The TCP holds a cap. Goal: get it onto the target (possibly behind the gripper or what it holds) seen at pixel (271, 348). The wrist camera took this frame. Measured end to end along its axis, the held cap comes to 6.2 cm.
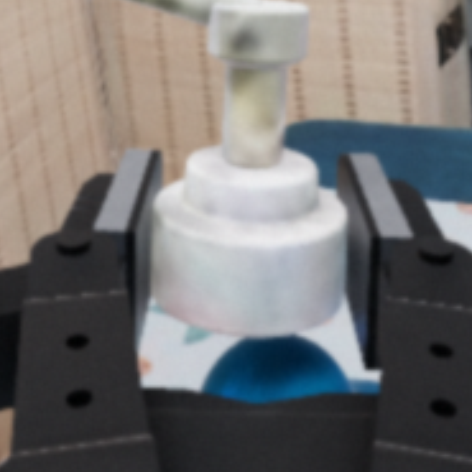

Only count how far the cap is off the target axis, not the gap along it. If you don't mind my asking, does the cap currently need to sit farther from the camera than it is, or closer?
closer

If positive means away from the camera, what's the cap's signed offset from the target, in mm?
+5.8 mm

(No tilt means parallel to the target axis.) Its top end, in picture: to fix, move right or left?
left

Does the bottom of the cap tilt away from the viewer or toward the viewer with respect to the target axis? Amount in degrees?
7° toward

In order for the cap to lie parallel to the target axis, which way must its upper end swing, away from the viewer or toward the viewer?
toward

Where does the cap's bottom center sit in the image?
(246, 289)

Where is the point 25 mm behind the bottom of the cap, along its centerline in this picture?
(252, 156)

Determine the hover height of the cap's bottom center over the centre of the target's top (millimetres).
8.6

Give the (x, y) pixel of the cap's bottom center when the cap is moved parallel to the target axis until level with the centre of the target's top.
(250, 330)

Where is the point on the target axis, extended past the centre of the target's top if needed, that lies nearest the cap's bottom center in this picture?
(267, 305)
